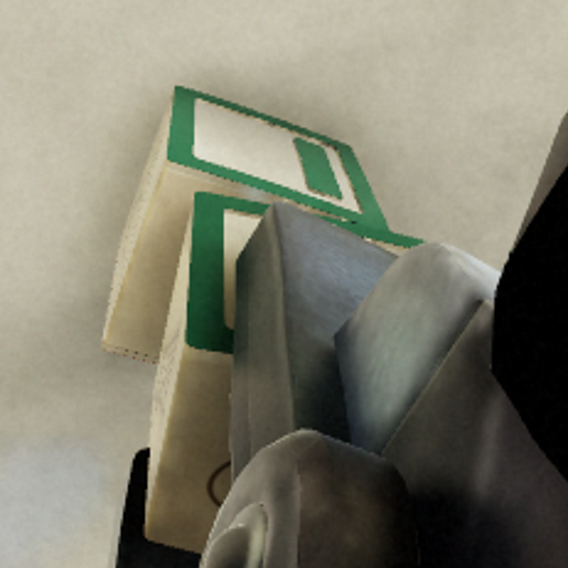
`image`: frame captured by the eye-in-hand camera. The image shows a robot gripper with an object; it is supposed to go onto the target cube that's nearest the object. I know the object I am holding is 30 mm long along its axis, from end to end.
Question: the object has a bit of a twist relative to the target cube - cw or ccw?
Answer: ccw
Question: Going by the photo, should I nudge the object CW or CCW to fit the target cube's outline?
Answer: Nudge it 8° CW.
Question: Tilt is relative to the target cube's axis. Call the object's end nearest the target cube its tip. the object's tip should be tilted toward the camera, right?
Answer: yes
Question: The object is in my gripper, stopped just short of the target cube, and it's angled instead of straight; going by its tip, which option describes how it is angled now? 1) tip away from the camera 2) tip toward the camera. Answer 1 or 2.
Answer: 1
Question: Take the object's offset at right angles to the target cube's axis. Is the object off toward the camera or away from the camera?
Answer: away from the camera
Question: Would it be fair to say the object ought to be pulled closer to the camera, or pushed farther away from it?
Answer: pulled
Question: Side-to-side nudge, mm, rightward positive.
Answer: -6 mm
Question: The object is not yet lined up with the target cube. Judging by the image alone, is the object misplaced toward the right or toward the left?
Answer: Toward the right
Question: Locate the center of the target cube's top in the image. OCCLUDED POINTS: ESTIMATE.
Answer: (239, 293)
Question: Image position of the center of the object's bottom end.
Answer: (286, 315)
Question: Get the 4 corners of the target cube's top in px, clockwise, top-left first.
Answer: (165, 158), (393, 236), (297, 399), (99, 350)
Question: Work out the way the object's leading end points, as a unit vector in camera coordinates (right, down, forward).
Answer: [-0.06, -0.70, 0.72]
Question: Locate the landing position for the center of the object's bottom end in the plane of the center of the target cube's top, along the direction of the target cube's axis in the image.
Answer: (283, 302)
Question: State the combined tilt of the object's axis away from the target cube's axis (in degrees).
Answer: 2
